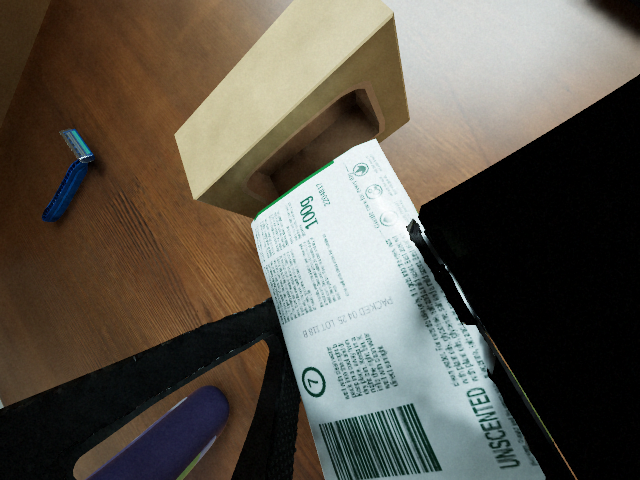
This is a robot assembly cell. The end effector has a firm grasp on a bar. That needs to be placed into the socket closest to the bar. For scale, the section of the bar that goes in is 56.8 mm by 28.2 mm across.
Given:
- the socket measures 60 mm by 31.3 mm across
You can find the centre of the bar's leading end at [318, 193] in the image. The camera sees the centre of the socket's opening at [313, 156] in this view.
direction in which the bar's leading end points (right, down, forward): [-0.35, -0.87, 0.35]
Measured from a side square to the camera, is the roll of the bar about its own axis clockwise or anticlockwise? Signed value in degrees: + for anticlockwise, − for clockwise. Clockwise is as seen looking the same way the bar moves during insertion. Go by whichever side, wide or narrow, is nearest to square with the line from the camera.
17
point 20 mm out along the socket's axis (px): [334, 192]
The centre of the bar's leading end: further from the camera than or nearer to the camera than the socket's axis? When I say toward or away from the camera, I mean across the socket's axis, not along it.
nearer
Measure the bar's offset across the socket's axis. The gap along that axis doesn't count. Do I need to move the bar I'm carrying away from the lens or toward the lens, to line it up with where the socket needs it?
I need to move it away from the lens.
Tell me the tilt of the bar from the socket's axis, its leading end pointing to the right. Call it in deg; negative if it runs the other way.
5
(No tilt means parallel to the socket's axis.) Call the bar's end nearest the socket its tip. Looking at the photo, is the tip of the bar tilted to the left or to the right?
To the right.
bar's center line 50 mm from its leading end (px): [374, 320]
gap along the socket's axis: 18 mm
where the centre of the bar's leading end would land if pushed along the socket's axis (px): [299, 160]
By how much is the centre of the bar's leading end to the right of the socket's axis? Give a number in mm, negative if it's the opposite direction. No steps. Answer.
-6
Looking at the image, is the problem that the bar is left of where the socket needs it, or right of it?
It's left of it.
